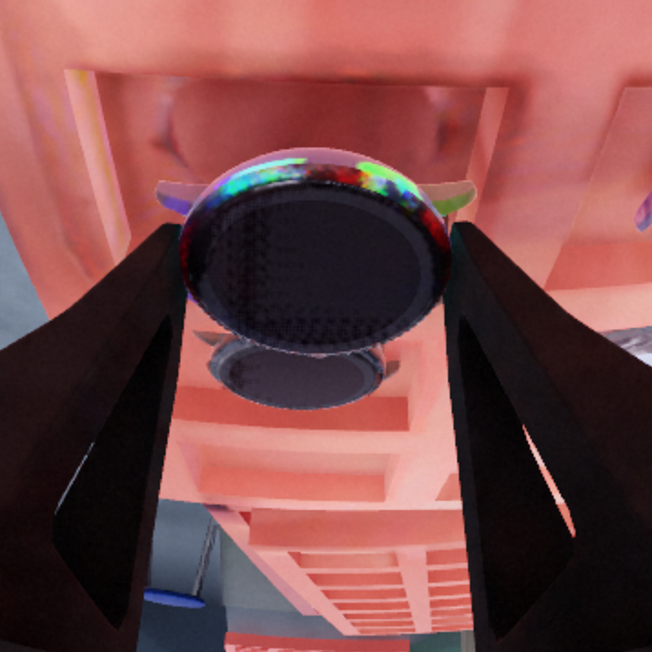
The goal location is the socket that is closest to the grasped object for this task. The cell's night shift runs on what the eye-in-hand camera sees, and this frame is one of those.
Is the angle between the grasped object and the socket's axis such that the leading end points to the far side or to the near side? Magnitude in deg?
10° to the far side
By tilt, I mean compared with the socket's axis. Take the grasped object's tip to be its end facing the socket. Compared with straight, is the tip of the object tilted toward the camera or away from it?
The tip is tilted 10° away from the camera.
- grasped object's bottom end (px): (316,232)
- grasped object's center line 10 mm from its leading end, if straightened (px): (313,281)
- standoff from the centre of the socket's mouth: 6.1 mm
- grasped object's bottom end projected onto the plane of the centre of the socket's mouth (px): (317,205)
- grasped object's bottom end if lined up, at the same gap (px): (279,230)
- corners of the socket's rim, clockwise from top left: (59,65), (509,85), (455,296), (118,277)
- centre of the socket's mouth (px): (282,203)
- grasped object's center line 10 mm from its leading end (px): (314,275)
